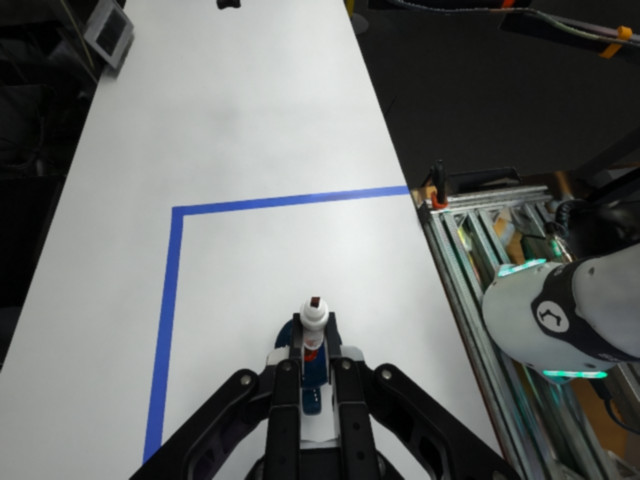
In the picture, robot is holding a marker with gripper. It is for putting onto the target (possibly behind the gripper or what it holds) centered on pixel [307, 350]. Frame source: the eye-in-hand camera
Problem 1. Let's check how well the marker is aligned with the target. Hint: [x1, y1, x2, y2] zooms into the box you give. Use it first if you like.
[270, 280, 370, 380]
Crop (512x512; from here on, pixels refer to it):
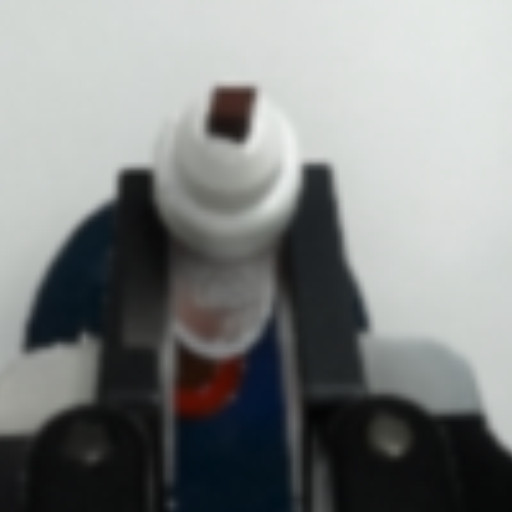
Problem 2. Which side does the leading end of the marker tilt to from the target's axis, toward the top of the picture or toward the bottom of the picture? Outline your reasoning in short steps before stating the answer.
Leading end at [219, 303]
50 mm back along its center line: [223, 240]
If it were straight, that would be at [220, 290]
The difference has a component of 50.2 px toward the top of the picture
At about 7.54 px/mm, that's 50.2 / 7.54 = 6.7 mm
Its back end leans asin(6.7 / 50) = 8° that way, so its leading end points toward the bottom of the picture
Answer: down
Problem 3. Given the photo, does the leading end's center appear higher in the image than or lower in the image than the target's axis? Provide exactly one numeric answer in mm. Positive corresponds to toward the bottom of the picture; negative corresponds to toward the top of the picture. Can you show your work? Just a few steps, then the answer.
Leading end at [219, 303], target at [191, 360]
Gap along the axis ≈ 4.0 mm
Pushed straight on, it lands at [219, 303]
Its miss has a component of 56.9 px toward the top of the picture
Scale that way ≈ 6.11 px/mm
Offset = 56.9 / 6.11 = 9.3 mm
Answer: -9.3
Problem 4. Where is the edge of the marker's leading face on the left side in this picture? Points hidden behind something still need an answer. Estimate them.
[169, 302]
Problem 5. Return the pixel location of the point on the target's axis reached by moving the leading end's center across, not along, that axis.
[191, 360]
